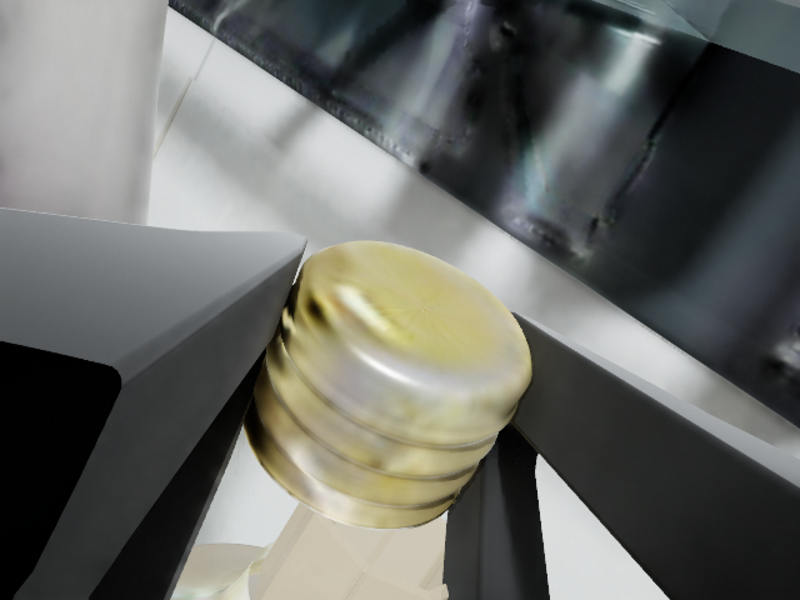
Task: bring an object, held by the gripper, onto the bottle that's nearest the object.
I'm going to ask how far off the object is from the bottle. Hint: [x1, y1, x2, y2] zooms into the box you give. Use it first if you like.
[60, 150, 510, 600]
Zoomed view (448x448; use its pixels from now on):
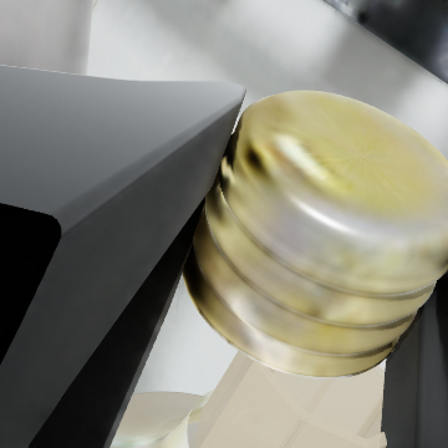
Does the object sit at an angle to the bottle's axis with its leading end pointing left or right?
right
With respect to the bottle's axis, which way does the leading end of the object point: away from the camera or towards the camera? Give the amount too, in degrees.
17° away
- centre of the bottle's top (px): (331, 374)
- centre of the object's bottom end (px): (296, 279)
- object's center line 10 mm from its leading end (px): (329, 214)
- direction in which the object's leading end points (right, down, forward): [-0.38, 0.78, 0.50]
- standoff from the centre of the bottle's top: 6.9 mm
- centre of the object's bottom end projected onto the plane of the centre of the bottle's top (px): (267, 327)
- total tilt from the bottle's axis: 18°
